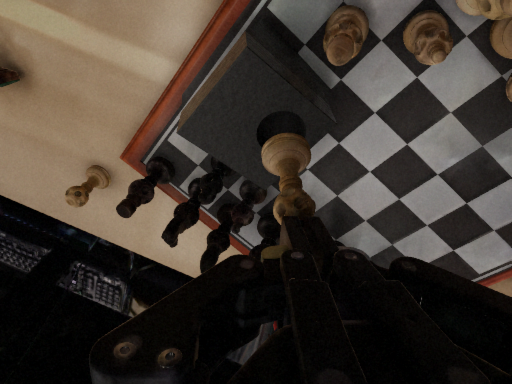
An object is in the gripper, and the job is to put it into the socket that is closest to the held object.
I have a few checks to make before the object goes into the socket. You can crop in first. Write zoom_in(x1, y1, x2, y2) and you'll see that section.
zoom_in(180, 20, 420, 260)
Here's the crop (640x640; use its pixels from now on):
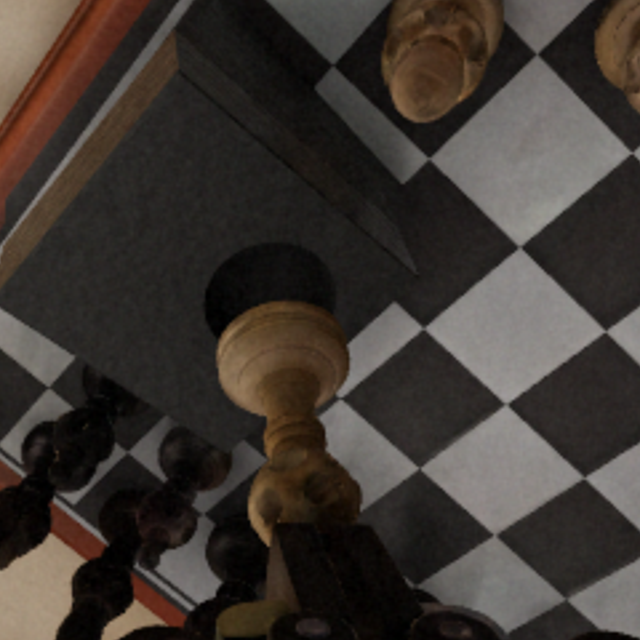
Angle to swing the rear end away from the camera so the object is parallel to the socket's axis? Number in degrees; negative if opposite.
-9
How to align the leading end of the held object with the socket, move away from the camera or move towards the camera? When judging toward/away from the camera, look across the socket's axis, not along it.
Away
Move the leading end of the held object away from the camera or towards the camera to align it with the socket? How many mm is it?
10 mm away
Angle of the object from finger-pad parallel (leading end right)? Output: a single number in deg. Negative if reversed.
0
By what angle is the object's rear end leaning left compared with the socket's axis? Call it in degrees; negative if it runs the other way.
3
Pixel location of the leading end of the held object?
[281, 348]
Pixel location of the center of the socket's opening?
[270, 303]
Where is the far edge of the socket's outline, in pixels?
[281, 357]
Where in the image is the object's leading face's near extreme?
[270, 299]
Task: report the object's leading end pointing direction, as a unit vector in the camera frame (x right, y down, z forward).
[-0.04, -0.75, 0.66]
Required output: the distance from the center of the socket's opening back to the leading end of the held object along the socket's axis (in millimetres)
36
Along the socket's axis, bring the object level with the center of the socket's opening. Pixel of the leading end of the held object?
[263, 268]
